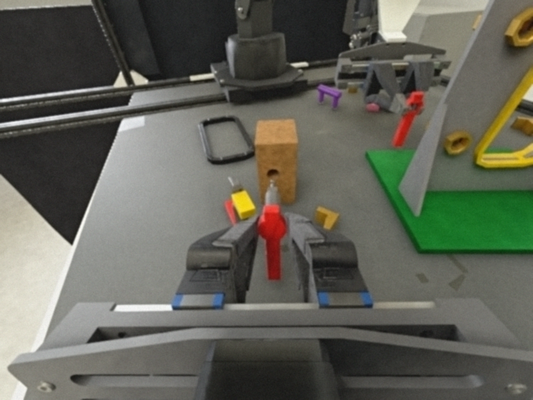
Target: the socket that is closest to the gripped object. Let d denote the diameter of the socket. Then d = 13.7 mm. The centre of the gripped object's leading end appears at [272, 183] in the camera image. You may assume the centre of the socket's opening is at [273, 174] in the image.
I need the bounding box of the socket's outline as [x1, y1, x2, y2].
[266, 169, 279, 179]

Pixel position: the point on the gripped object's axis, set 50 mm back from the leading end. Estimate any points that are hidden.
[272, 211]

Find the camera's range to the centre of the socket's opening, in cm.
23.7 cm

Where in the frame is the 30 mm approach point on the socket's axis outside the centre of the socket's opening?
[273, 193]

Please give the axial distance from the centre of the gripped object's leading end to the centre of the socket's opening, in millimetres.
17.2 mm

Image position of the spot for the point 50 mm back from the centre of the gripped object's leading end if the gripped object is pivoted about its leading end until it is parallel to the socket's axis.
[272, 221]

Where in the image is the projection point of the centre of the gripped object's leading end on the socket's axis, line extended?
[273, 184]

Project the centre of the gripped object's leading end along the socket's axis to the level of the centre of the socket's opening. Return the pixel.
[272, 172]

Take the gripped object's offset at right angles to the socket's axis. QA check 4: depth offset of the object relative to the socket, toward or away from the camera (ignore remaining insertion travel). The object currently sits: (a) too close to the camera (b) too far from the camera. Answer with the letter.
a

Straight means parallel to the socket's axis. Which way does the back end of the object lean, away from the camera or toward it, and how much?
Toward the camera, 12 degrees.

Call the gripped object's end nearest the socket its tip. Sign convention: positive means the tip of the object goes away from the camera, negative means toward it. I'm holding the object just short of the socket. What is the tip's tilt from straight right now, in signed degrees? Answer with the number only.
12
